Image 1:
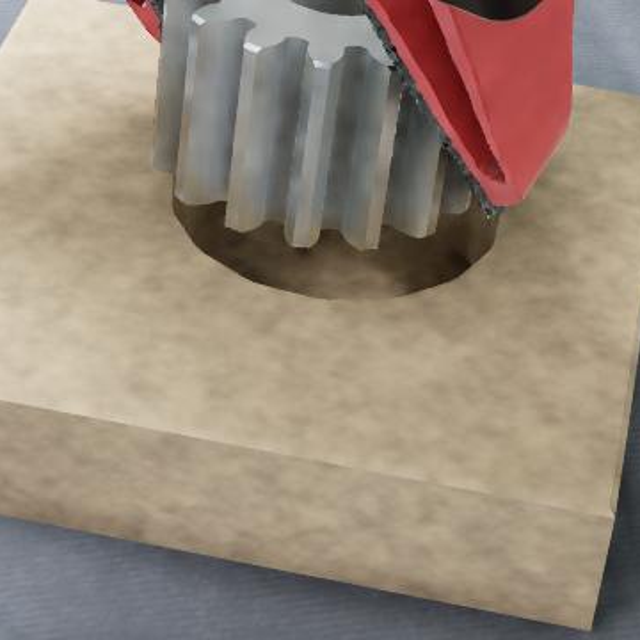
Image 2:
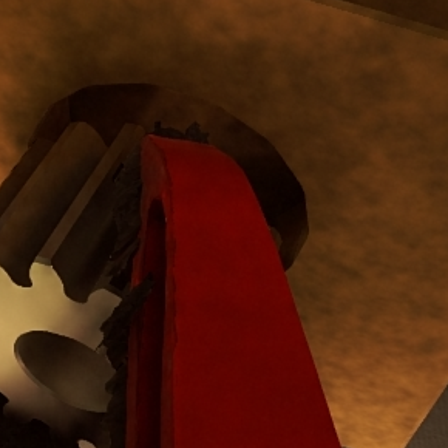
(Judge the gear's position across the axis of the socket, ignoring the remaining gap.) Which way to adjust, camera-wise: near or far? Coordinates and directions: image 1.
Near.
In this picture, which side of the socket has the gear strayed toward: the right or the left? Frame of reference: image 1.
It has strayed toward the left.
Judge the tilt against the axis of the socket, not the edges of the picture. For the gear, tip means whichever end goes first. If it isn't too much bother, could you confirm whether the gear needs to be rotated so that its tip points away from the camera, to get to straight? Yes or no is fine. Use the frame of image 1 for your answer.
Yes
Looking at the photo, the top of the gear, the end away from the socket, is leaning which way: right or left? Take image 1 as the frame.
right
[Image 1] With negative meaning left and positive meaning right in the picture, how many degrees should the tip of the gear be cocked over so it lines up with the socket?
2°
